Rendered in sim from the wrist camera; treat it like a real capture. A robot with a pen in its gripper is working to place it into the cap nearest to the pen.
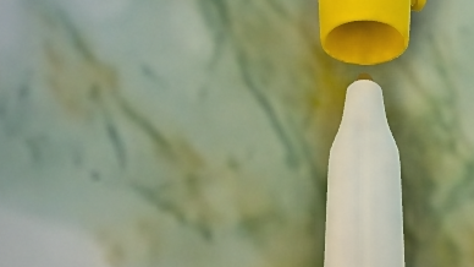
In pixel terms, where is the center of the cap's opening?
(364, 42)
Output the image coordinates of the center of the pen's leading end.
(364, 73)
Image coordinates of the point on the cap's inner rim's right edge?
(403, 42)
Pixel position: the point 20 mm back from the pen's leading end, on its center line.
(364, 216)
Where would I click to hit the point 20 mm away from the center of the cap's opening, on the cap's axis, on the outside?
(364, 194)
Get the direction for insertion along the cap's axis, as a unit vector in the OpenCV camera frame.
[0.00, -0.90, 0.44]
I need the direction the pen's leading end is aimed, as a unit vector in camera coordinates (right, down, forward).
[0.00, -0.83, 0.55]
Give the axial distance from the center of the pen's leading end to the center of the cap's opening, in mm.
3.3 mm
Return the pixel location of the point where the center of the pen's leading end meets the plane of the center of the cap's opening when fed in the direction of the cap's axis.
(364, 49)
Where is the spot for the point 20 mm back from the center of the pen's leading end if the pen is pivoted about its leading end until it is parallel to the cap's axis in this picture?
(364, 226)
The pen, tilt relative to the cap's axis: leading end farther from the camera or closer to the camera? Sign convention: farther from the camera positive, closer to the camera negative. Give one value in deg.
+7.1
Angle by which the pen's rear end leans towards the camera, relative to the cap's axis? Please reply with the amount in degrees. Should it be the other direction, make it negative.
+7.1
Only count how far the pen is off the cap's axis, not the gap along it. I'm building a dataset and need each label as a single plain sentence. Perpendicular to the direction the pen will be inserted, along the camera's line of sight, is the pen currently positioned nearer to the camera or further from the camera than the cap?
It is positioned further from the camera.
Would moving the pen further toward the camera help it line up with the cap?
Yes
